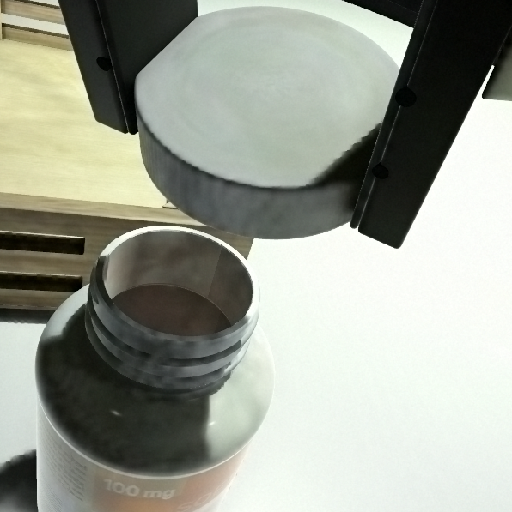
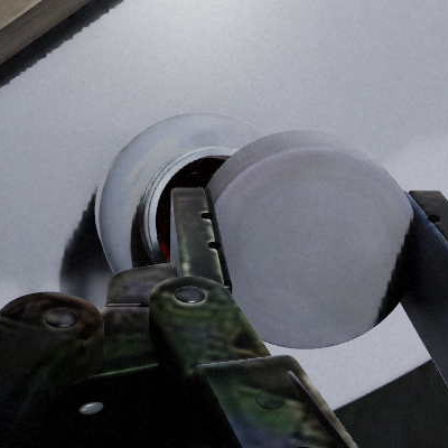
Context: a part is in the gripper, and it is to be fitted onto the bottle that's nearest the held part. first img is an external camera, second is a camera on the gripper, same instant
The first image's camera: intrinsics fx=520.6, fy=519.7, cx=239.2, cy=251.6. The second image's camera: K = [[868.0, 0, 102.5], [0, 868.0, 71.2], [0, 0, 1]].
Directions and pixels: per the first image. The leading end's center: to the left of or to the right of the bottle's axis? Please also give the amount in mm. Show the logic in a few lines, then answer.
Leading end at (267, 138), bottle at (180, 277)
Gap along the axis ≈ 36.5 mm
Pushed straight on, it lands at (218, 296)
Its miss has a component of 41.3 px to the right
Scale that way ≈ 4.89 px/mm
Offset = 41.3 / 4.89 = 8.4 mm
Final answer: 8.4 mm right
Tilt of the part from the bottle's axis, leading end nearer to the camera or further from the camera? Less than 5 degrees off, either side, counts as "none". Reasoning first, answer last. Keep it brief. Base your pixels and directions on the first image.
If it were straight, the part would be seen about 64° from end-on
It's seen about 46° from end-on
Its back end leans 64 - 46 = 18° nearer to the camera, so its leading end points further from the camera
Final answer: Further
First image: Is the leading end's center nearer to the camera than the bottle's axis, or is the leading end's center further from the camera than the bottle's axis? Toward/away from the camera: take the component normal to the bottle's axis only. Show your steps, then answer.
Leading end at (267, 138), bottle at (180, 277)
Gap along the axis ≈ 36.5 mm
Pushed straight on, it lands at (218, 296)
Its miss has a component of 9.2 px nearer to the camera
Scale that way ≈ 3.35 px/mm
Offset = 9.2 / 3.35 = 2.7 mm
Final answer: Nearer
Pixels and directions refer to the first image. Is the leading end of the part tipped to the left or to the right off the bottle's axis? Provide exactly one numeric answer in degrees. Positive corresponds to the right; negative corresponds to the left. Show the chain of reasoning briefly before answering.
Leading end at (267, 138)
10 mm back along its center line: (273, 87)
If it were straight, that would be at (285, 78)
The difference has a component of 10.4 px to the left
At about 6.85 px/mm, that's 10.4 / 6.85 = 1.5 mm
Its back end leans asin(1.5 / 10) = 9° that way, so its leading end points to the right
Final answer: +9
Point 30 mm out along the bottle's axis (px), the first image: (210, 151)
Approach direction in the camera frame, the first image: [-0.24, 0.75, 0.62]
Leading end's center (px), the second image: (298, 228)
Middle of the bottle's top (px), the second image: (221, 221)
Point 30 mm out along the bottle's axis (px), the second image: (246, 228)
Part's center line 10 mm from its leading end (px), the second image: (309, 249)
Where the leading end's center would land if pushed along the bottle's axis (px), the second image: (258, 220)
